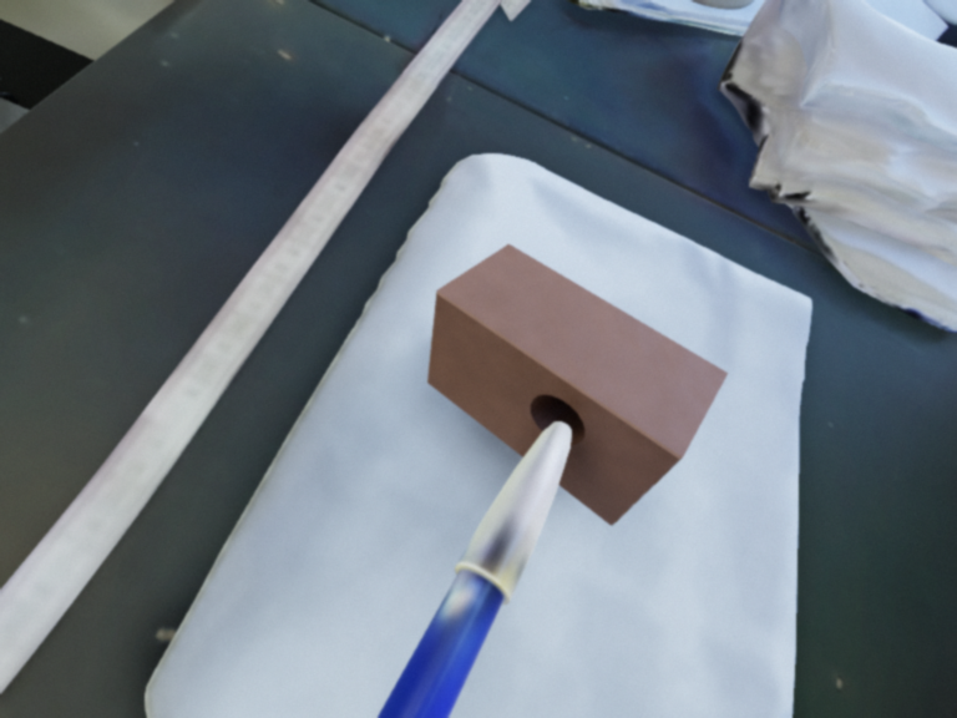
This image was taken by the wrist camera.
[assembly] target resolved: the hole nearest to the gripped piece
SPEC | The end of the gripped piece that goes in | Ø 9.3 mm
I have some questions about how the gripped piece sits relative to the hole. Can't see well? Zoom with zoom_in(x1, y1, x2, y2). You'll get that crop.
zoom_in(430, 370, 640, 580)
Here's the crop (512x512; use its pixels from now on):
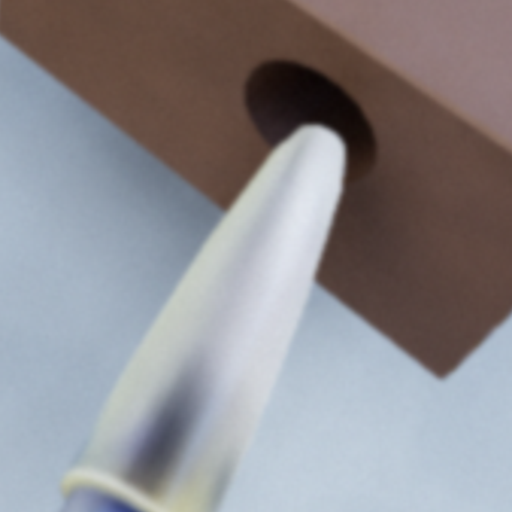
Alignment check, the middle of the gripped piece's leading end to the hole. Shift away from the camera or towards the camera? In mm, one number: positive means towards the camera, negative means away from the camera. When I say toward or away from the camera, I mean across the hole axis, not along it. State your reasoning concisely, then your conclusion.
Leading end at (322, 139), hole at (307, 123)
Gap along the axis ≈ 3.4 mm
Pushed straight in, it lands at (342, 115)
Its miss has a component of 27.7 px towards the camera
Scale that way ≈ 6.78 px/mm
Offset = 27.7 / 6.78 = 4.1 mm
Answer: -4.1
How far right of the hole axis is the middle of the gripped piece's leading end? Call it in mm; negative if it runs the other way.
+1.9
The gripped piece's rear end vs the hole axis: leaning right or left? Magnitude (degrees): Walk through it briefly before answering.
Leading end at (322, 139)
30 mm back along its center line: (167, 443)
If it were straight, that would be at (105, 402)
The difference has a component of 73.5 px right
At about 14.98 px/mm, that's 73.5 / 14.98 = 4.9 mm
Its rear end leans asin(4.9 / 30) = 9° that way, so its leading end points left
Answer: 9 deg right
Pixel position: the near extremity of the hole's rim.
(338, 85)
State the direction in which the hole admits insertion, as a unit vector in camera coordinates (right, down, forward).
[0.62, -0.53, 0.58]
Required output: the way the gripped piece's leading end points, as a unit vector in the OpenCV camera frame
[0.48, -0.59, 0.65]
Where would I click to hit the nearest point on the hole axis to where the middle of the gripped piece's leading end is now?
(288, 146)
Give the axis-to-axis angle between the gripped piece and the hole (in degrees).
10
